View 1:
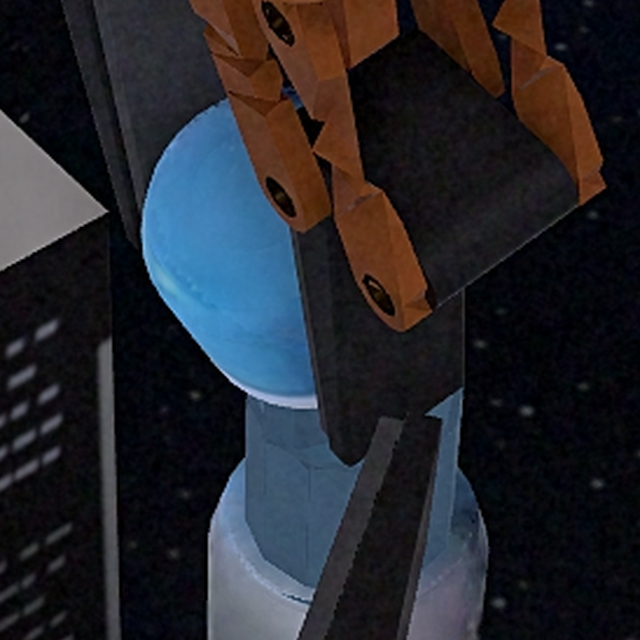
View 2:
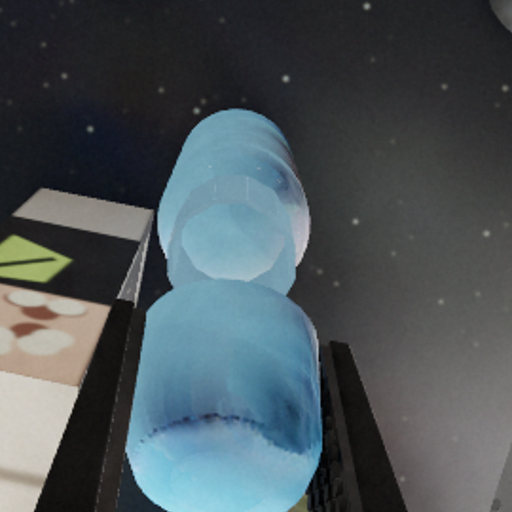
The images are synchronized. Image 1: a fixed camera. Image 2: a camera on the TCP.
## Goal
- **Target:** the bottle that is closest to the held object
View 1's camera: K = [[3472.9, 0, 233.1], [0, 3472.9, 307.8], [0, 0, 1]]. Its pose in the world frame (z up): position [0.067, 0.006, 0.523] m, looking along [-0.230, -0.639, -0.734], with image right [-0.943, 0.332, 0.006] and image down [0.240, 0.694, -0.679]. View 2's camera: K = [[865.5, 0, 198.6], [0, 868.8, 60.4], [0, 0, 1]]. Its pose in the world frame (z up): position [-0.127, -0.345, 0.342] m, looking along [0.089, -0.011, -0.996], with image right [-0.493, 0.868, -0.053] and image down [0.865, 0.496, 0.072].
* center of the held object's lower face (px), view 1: (322, 283)
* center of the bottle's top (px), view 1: (355, 391)
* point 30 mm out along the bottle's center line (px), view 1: (361, 254)
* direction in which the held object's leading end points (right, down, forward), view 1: [0.30, 0.39, 0.87]
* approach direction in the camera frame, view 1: [-0.01, 0.68, 0.73]
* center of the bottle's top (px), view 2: (231, 262)
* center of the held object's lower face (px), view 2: (227, 345)
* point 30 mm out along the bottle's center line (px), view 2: (229, 304)
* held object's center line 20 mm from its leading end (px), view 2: (222, 425)
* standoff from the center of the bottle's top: 31 mm
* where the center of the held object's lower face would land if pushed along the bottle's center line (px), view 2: (230, 296)
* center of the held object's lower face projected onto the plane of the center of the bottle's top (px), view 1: (317, 422)
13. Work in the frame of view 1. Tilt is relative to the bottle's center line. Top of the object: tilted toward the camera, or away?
Toward
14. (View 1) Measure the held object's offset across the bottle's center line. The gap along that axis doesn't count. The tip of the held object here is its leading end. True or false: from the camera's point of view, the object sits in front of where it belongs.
True
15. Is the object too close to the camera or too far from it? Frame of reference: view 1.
Too close
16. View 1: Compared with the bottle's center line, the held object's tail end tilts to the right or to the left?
left
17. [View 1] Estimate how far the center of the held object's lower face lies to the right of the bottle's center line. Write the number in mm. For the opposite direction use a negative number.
-6
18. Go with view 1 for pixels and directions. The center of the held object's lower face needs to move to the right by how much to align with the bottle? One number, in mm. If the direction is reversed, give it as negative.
6
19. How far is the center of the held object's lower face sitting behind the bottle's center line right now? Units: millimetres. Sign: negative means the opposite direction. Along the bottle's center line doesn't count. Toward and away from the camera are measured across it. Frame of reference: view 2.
9
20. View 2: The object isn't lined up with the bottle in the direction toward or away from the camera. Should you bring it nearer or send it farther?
Nearer
